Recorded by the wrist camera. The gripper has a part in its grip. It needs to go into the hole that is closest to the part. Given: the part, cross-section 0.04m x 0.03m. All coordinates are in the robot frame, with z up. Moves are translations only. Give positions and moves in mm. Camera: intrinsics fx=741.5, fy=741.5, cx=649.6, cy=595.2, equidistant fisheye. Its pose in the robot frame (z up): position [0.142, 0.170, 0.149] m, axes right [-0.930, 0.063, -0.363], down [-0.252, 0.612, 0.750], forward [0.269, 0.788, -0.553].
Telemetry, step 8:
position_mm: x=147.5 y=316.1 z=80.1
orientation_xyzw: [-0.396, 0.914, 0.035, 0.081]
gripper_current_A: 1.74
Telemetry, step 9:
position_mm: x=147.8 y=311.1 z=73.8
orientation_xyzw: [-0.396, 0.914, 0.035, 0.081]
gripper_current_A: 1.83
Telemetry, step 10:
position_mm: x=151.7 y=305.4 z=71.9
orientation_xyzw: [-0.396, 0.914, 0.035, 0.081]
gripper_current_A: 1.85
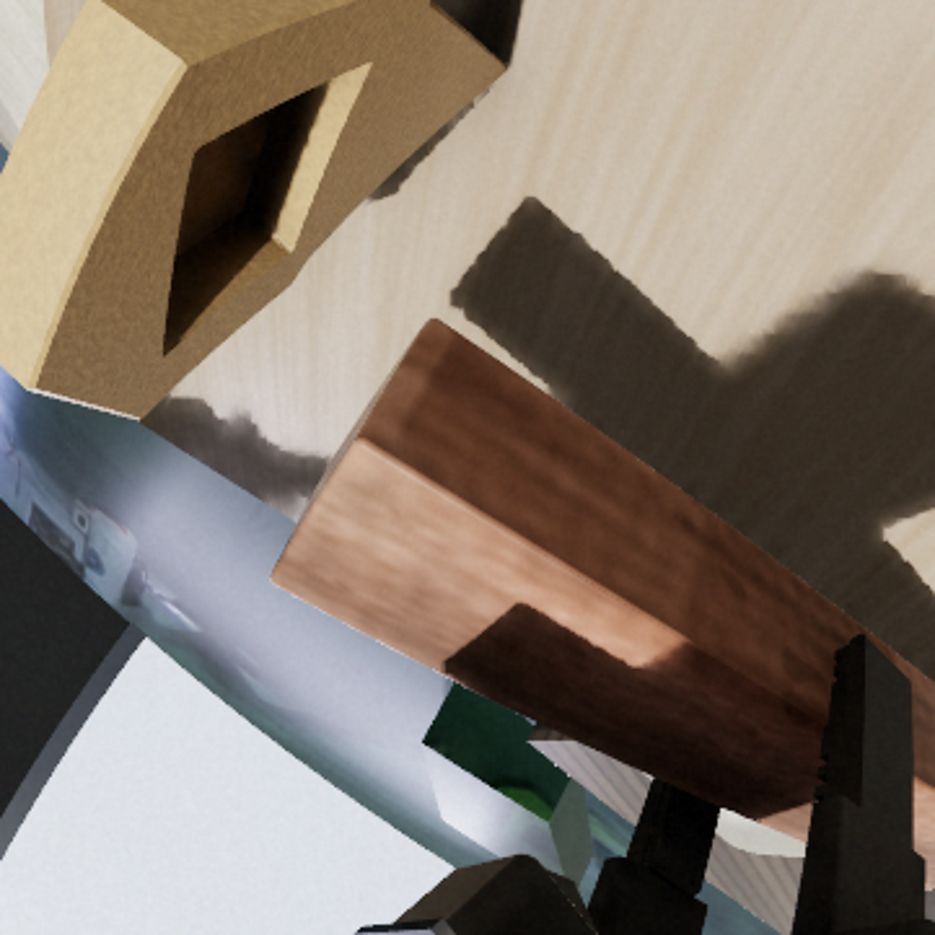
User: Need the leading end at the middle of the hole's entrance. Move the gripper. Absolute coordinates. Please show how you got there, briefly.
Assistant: Now at x=151.7 y=305.4 z=71.9
Move by x=6.2 y=-37.6 z=-6.0
x: 151.7 + 6.2 = 157.9
y: 305.4 - 37.6 = 267.8
z: 71.9 - 6.0 = 65.9
=> x=157.9 y=267.8 z=65.9

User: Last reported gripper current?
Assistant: 1.85 A

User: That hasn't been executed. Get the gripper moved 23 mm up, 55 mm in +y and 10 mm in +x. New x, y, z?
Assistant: x=161.7 y=360.4 z=94.9

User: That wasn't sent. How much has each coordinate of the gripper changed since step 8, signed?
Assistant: x=4.2 y=-10.7 z=-8.2
